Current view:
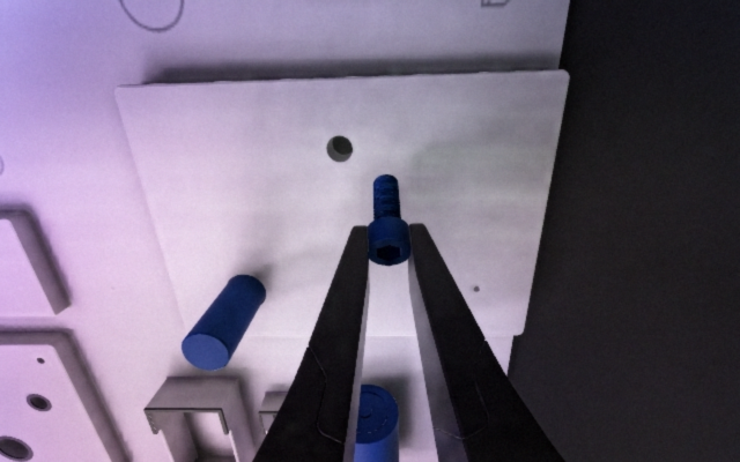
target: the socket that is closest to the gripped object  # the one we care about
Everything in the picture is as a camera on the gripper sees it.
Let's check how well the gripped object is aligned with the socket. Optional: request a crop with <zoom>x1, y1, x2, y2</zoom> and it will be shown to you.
<zoom>280, 80, 490, 290</zoom>
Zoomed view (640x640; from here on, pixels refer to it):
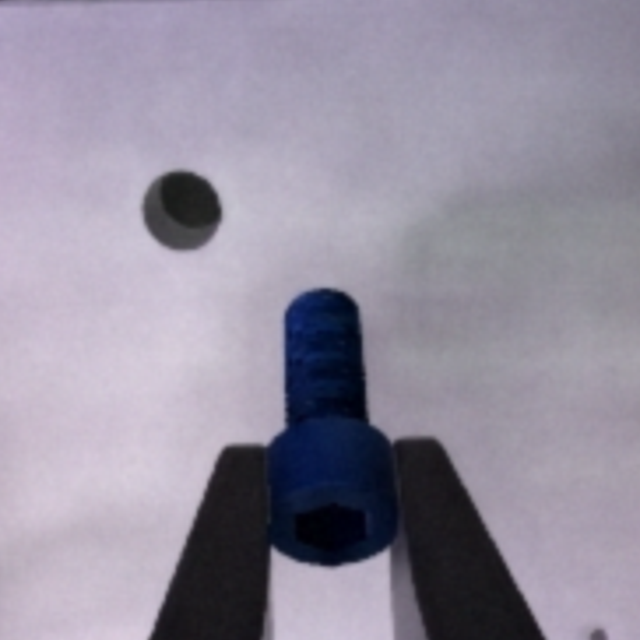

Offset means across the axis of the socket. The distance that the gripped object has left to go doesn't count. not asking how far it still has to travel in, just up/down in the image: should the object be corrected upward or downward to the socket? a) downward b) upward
b

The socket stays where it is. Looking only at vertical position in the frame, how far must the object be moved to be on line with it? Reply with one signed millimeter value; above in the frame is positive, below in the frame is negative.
+8.7 mm

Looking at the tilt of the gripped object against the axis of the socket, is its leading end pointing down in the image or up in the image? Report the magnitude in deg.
27° up

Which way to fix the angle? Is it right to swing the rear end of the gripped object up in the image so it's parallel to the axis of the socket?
yes
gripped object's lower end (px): (321, 313)
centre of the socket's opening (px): (182, 210)
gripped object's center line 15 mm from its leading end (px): (327, 417)
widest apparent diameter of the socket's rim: 80 px
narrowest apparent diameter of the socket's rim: 76 px
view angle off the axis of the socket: 12°
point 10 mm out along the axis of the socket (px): (171, 226)
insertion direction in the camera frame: [0.03, -0.39, 0.92]
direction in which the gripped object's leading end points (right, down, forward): [-0.01, -0.77, 0.64]

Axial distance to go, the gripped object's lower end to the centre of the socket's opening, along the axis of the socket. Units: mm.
Unclear when looking along the axis: probably 3 to 16 mm. A side view would help.
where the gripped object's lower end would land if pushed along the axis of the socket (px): (320, 286)
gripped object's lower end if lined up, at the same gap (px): (168, 230)
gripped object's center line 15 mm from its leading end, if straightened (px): (323, 355)
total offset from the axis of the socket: 18.3 mm
